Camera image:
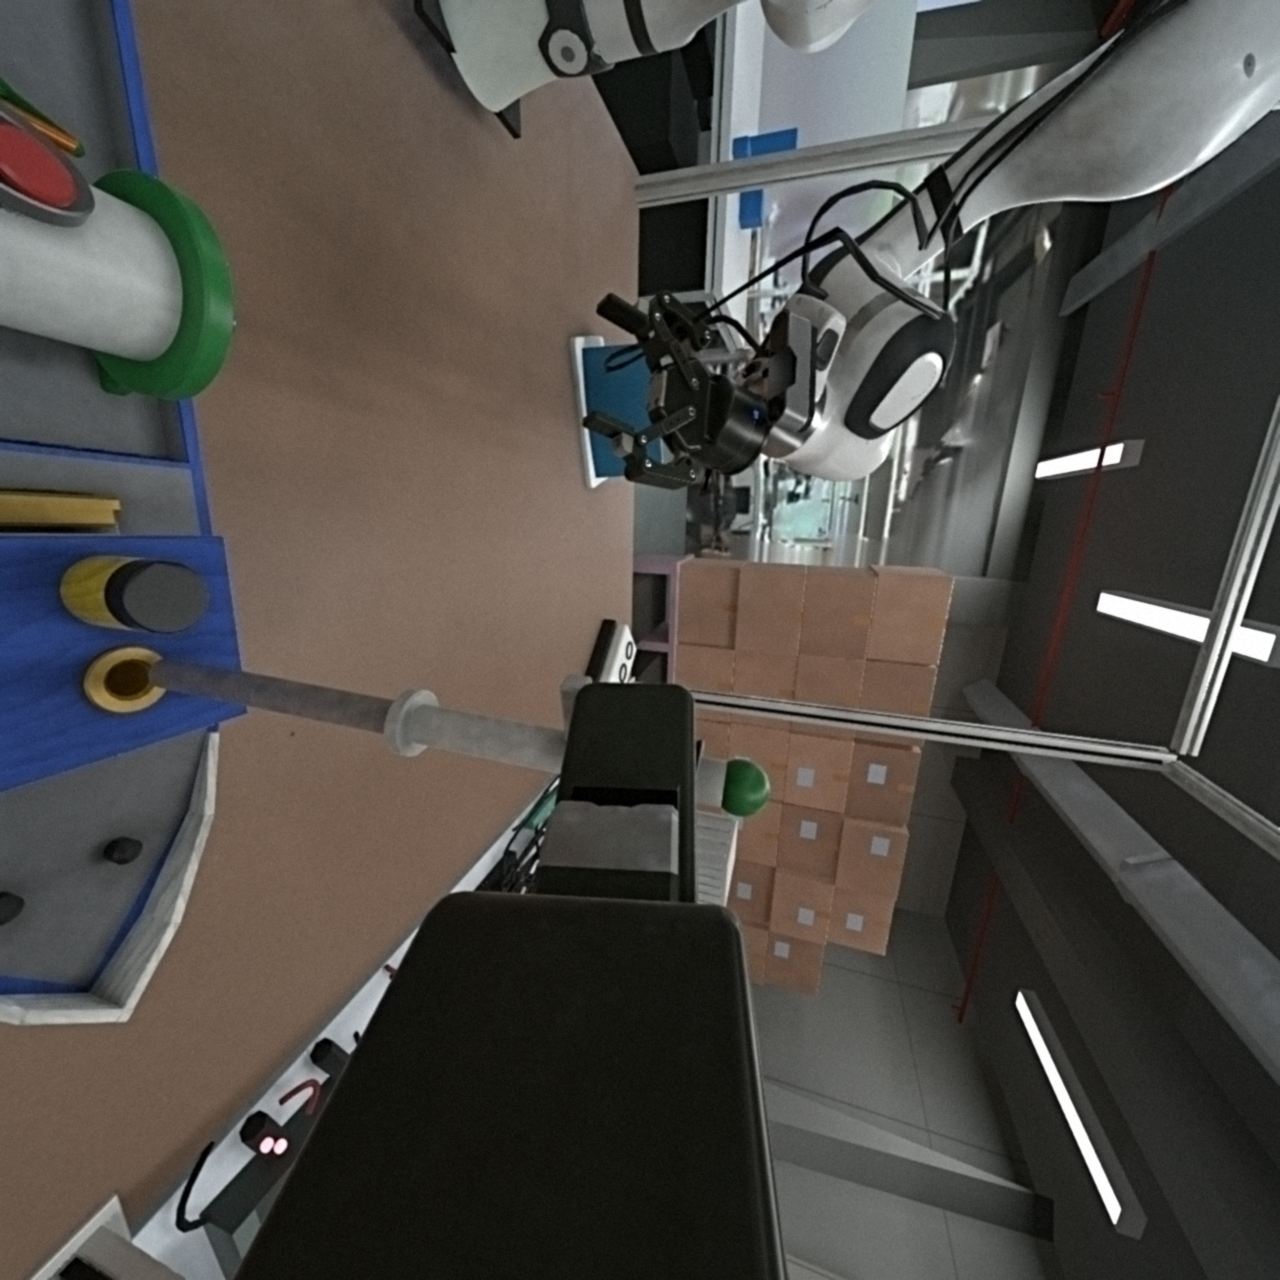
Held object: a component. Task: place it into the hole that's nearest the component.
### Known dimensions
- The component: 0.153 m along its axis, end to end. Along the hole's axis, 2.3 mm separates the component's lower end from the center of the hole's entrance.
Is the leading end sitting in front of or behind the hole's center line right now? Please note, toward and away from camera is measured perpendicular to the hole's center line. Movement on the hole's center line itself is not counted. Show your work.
Leading end at (161, 671), hole at (131, 679)
Gap along the axis ≈ 2.3 mm
Pushed straight in, it lands at (155, 670)
Its miss has a component of 19.0 px away from the viewer
Scale that way ≈ 4.68 px/mm
Offset = 19.0 / 4.68 = 4.1 mm
Answer: behind

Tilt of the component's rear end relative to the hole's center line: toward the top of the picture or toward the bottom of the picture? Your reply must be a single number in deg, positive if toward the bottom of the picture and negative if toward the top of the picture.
+1

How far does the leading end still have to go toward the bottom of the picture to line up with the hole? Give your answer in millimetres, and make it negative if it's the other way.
+3.3
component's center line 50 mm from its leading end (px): (324, 704)
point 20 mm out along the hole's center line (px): (187, 689)
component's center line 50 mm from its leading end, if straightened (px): (310, 696)
